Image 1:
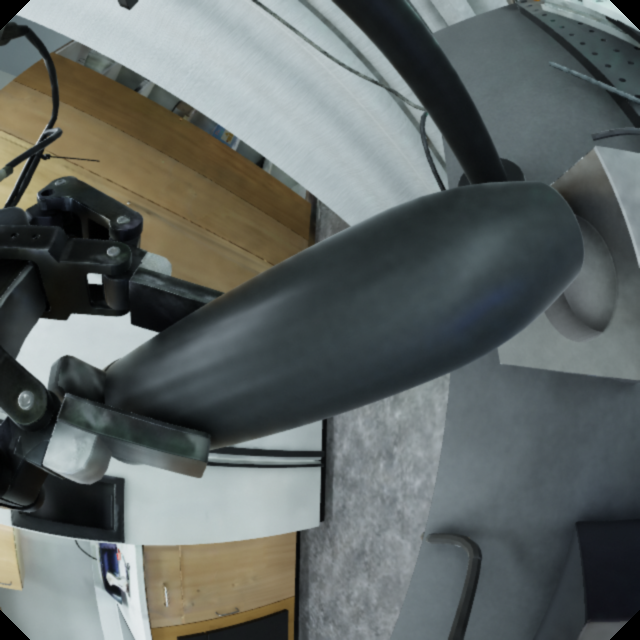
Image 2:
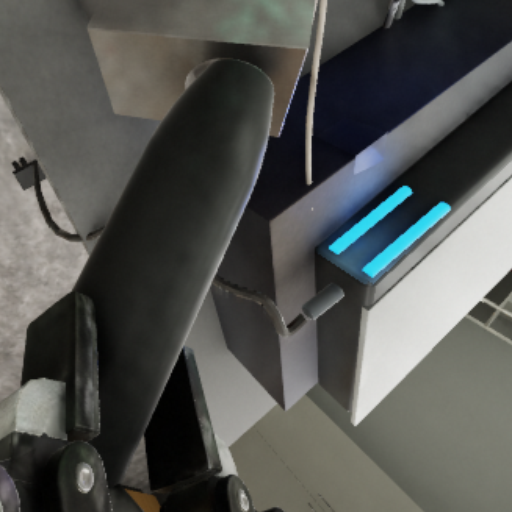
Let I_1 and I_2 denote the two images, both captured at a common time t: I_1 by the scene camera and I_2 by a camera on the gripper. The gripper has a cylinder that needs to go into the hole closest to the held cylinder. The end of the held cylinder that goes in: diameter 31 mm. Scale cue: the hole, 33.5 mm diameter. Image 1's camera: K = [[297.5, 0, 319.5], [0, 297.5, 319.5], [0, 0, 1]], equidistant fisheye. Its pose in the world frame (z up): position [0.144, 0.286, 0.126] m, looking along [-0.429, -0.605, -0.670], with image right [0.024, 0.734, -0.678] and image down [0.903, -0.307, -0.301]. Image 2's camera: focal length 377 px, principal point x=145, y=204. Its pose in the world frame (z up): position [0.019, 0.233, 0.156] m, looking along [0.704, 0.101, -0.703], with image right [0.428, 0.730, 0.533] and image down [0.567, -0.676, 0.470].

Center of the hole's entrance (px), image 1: x=569, y=278
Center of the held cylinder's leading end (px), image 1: x=554, y=229
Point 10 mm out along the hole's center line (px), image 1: x=543, y=284
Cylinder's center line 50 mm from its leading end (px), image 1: x=373, y=311
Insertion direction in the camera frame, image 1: [0.97, -0.21, -0.08]
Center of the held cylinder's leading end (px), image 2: x=241, y=79
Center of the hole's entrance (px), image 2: x=227, y=91
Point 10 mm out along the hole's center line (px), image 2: x=222, y=111
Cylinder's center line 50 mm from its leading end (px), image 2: x=181, y=204
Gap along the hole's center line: 4.7 mm
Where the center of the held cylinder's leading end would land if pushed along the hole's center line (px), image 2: x=243, y=69
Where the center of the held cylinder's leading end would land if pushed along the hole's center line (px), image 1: x=566, y=227
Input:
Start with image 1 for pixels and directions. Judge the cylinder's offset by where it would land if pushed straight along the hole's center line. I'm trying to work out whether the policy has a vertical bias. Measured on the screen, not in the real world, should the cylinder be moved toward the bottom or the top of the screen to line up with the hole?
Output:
Bottom
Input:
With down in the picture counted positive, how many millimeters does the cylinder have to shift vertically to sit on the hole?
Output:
12.6 mm
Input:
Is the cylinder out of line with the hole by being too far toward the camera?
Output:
Yes
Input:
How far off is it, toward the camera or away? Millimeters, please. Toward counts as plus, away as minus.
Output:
+3.1 mm
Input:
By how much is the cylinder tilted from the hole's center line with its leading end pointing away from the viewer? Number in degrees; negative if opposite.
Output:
-11.2
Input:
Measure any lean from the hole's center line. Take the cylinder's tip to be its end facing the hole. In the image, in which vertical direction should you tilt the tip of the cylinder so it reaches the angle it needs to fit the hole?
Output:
Down
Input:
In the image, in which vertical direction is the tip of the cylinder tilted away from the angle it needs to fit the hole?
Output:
Up
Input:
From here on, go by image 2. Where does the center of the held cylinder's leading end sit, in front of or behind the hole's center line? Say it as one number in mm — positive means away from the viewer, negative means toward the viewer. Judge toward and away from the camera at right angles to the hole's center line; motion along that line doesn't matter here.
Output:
-12.3
